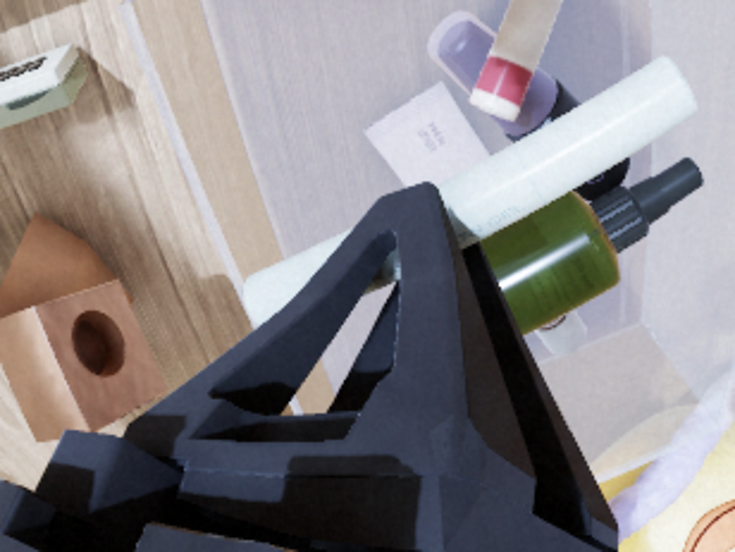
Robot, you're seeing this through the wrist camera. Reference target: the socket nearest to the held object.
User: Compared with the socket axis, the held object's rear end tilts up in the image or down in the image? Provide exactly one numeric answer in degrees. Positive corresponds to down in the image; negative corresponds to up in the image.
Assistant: -3
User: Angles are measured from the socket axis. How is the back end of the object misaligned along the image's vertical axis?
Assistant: Tilted up
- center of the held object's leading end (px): (263, 304)
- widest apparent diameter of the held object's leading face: 64 px
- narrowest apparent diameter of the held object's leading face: 35 px
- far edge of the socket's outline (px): (123, 336)
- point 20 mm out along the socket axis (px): (142, 329)
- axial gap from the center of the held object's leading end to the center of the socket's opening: 62.6 mm
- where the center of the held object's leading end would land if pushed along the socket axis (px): (104, 354)
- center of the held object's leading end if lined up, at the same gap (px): (257, 290)
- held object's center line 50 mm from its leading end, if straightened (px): (441, 233)
